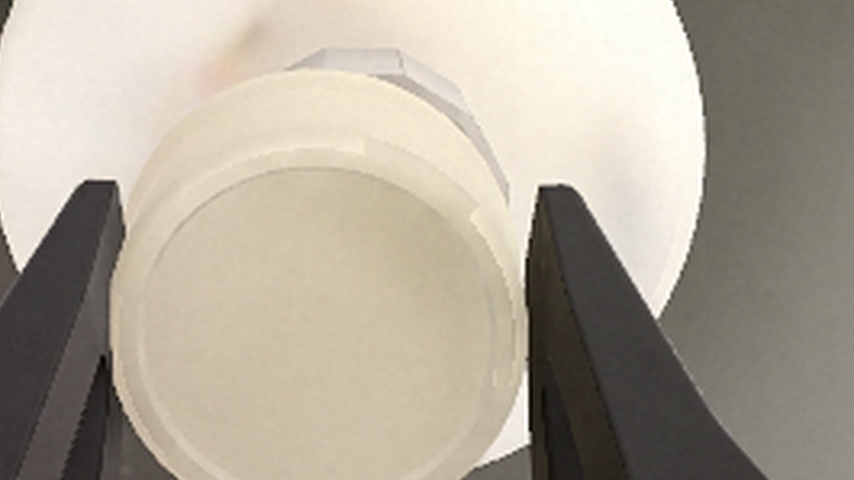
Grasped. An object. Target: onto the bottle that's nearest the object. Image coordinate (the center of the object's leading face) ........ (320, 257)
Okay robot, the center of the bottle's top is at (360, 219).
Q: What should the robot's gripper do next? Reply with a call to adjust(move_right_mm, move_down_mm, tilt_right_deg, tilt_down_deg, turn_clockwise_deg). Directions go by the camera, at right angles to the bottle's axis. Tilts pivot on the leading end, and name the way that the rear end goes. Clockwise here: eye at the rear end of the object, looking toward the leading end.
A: adjust(4.2, -2.6, 0, -1, 0)
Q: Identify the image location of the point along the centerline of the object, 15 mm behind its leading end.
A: (318, 304)
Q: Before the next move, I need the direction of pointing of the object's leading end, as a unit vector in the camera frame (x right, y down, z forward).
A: [-0.03, -0.19, 0.98]
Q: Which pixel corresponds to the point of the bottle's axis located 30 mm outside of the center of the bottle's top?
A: (363, 304)
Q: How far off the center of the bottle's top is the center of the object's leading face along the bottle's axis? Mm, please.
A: Unclear when looking along the axis: roughly 0 to 11 mm. A side view would settle it.
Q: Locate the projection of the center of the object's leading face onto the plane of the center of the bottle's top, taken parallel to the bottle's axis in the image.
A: (321, 244)
